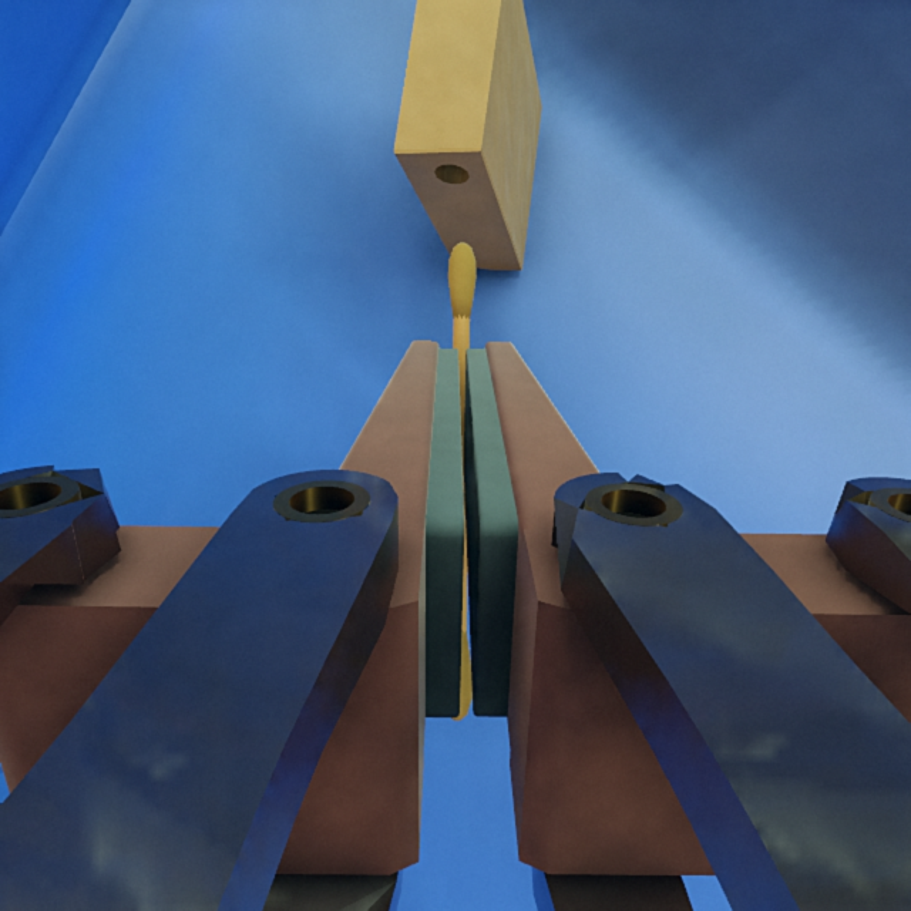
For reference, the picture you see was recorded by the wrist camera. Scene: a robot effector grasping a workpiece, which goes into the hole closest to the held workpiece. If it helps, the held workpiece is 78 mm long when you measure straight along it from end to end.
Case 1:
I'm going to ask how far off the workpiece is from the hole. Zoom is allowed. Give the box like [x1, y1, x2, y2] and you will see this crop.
[340, 40, 680, 380]
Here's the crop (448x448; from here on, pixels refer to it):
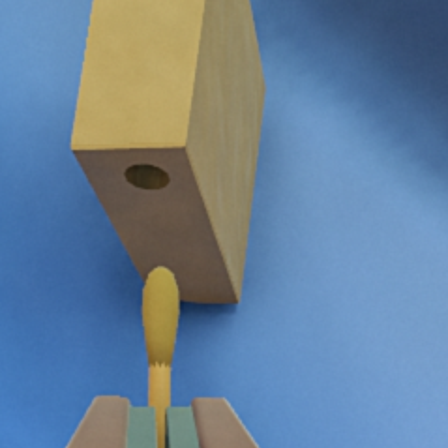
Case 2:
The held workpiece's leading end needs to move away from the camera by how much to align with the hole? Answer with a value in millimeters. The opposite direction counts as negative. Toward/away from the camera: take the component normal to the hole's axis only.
2
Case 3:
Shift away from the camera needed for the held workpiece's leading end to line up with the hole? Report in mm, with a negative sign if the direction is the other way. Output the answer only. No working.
2
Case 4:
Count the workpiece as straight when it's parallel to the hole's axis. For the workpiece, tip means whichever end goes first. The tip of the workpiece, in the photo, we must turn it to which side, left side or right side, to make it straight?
right
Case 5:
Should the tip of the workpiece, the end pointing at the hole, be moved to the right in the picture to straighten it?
Yes
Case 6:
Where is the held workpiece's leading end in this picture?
(161, 269)
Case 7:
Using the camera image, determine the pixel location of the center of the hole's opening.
(147, 177)
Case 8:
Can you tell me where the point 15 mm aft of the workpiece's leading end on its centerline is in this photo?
(159, 380)
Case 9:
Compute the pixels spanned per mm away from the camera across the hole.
4.1
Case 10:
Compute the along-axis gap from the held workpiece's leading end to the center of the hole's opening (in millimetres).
13
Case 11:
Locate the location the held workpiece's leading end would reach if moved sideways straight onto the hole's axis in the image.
(133, 271)
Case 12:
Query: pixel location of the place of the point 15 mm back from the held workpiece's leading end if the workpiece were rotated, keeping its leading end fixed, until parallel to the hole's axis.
(146, 379)
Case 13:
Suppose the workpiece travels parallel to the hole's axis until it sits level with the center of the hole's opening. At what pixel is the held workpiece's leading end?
(173, 173)
